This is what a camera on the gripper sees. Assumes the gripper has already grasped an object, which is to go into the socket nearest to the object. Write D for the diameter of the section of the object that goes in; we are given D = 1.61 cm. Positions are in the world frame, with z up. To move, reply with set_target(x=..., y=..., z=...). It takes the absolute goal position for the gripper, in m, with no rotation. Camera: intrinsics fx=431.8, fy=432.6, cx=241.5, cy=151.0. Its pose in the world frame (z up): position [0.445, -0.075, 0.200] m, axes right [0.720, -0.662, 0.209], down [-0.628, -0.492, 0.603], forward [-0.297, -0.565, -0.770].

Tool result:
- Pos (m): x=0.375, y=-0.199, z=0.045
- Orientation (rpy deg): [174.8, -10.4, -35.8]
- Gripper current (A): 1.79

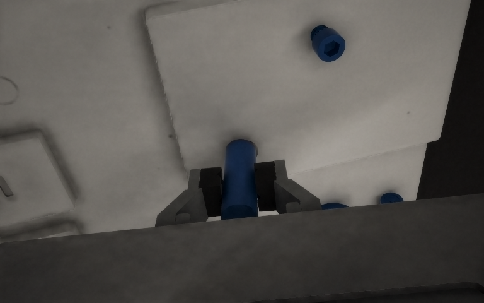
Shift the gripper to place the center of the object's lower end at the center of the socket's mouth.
set_target(x=0.373, y=-0.204, z=0.042)
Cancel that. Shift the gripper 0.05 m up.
set_target(x=0.375, y=-0.199, z=0.095)
